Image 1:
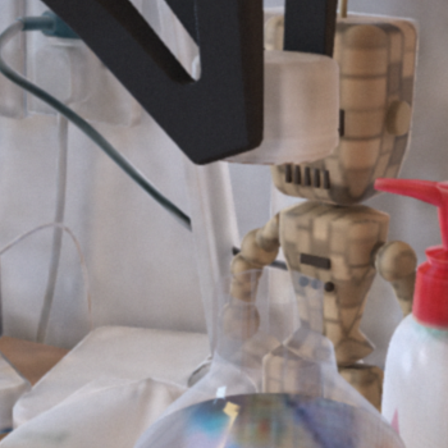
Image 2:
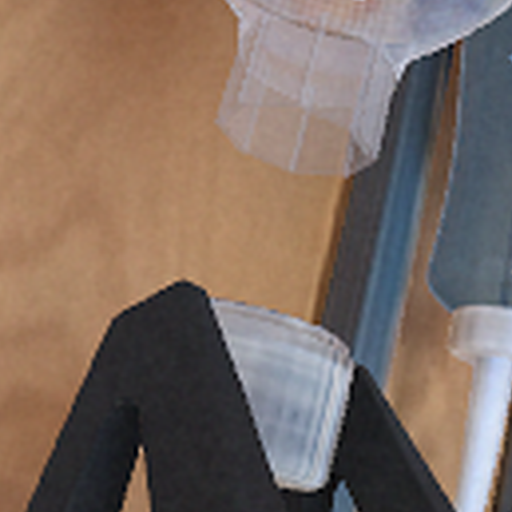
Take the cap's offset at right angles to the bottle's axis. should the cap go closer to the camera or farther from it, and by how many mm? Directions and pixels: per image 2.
farther from the camera, 1.6 mm
